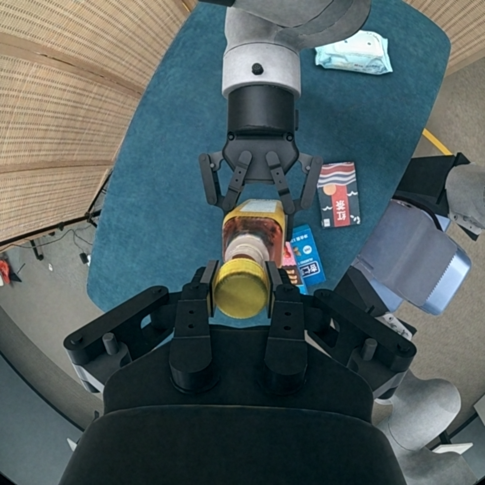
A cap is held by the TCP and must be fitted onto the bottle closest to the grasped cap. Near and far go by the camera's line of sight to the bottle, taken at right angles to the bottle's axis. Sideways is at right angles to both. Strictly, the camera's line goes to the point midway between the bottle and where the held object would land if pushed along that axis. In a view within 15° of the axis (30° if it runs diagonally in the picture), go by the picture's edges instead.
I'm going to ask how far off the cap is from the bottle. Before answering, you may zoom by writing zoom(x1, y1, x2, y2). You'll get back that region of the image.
zoom(180, 240, 280, 340)
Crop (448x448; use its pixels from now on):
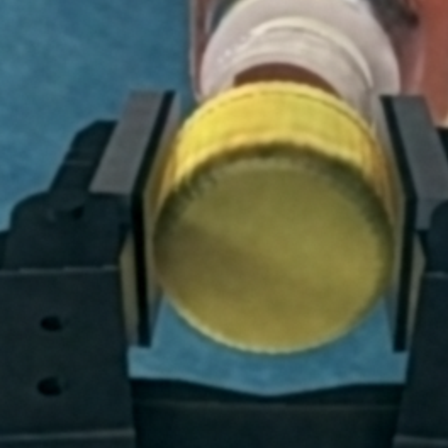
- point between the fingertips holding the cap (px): [276, 169]
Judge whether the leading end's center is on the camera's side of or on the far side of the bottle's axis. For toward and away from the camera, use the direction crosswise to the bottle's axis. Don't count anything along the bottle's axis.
far side
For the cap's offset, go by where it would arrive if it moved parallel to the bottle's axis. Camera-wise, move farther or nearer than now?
Nearer
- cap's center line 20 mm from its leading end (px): [273, 257]
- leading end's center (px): [276, 179]
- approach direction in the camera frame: [0.16, -0.27, 0.95]
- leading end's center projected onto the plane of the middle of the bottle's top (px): [290, 144]
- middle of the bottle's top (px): [280, 129]
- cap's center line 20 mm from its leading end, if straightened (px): [249, 245]
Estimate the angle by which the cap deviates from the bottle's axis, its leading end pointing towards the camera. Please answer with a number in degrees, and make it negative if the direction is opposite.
1
